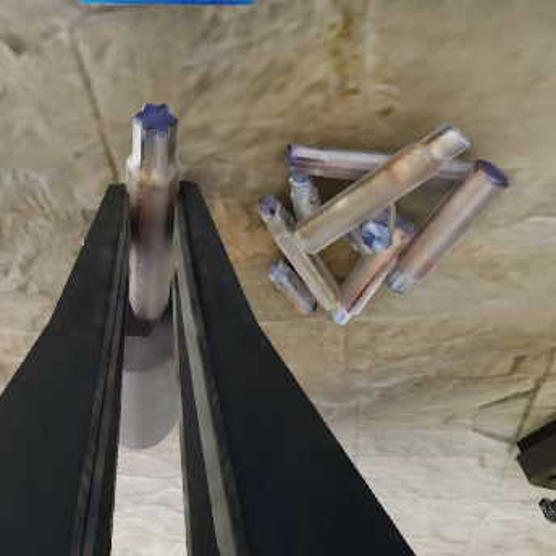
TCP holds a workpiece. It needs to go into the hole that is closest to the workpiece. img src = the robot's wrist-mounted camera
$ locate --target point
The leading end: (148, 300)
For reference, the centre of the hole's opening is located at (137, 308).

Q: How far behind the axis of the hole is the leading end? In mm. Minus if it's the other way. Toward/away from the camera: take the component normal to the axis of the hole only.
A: 1.6
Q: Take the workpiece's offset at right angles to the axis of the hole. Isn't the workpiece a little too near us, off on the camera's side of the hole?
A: No
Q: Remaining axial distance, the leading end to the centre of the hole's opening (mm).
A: 0.8 mm
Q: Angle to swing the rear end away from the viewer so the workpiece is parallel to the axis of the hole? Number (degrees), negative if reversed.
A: 6
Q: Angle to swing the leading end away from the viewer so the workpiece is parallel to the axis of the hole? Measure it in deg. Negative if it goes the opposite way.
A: -6
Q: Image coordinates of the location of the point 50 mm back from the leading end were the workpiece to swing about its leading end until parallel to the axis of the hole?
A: (147, 172)
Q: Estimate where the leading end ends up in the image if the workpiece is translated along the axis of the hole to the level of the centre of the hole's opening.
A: (148, 301)
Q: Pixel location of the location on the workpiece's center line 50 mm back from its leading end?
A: (152, 194)
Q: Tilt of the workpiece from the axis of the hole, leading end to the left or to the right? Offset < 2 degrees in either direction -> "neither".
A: neither
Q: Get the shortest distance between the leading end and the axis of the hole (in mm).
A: 3.4 mm
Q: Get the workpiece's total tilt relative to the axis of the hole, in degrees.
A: 6 degrees
